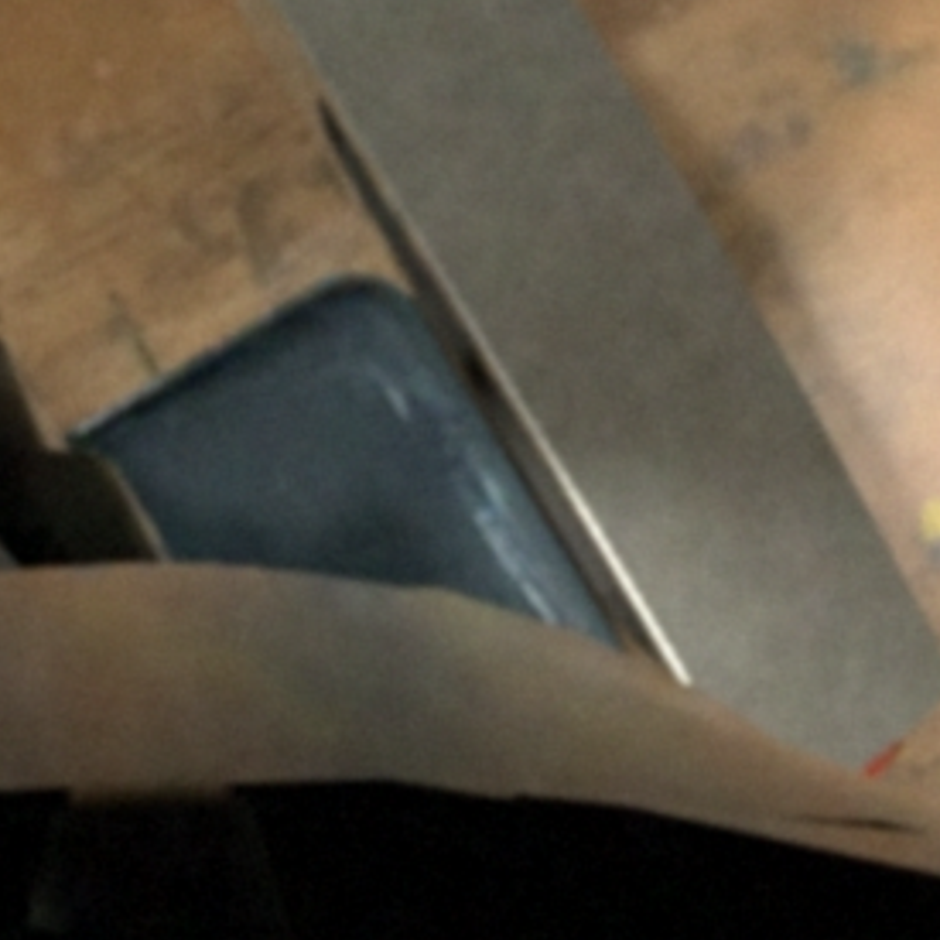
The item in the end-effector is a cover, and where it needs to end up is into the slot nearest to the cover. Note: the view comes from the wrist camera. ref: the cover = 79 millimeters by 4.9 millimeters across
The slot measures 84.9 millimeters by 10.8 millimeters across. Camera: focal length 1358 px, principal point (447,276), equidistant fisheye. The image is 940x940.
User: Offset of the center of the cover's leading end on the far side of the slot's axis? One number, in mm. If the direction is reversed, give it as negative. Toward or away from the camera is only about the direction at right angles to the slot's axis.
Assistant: -1.3
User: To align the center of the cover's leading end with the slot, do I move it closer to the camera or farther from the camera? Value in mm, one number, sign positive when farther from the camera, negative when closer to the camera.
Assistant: 1.3
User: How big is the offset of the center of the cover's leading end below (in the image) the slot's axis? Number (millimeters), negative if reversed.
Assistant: 17.3
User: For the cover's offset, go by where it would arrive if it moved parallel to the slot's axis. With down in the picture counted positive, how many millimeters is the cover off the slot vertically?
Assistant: 17.3 mm
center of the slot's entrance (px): (486,389)
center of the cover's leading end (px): (540,517)
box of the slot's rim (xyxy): [319, 103, 664, 665]
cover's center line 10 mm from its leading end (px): (474,561)
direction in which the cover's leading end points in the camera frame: [0.83, -0.51, 0.25]
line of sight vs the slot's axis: 77 degrees
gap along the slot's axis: 3.6 mm
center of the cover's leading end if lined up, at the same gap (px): (463,404)
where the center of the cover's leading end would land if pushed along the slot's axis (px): (563,501)
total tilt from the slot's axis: 0 degrees
